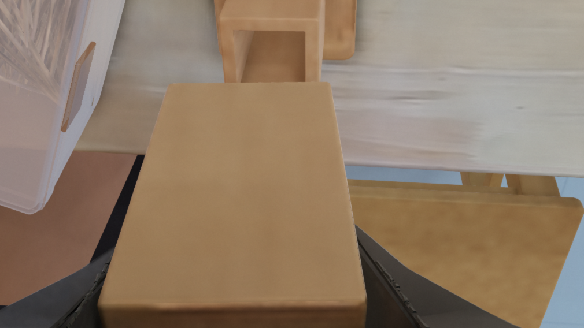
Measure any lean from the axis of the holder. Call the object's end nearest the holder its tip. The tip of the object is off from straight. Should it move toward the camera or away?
toward
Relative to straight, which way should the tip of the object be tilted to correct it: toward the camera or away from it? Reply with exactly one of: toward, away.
toward
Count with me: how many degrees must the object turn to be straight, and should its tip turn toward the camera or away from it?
6.3 degrees, toward the camera.
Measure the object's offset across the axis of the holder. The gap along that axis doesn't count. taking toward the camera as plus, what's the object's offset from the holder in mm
-5.0 mm
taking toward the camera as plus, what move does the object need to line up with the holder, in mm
+5.0 mm
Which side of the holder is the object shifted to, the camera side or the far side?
The far side, 5.0 mm.
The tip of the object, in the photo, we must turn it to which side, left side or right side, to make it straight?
right
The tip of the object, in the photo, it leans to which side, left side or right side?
left
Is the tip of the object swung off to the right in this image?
No.
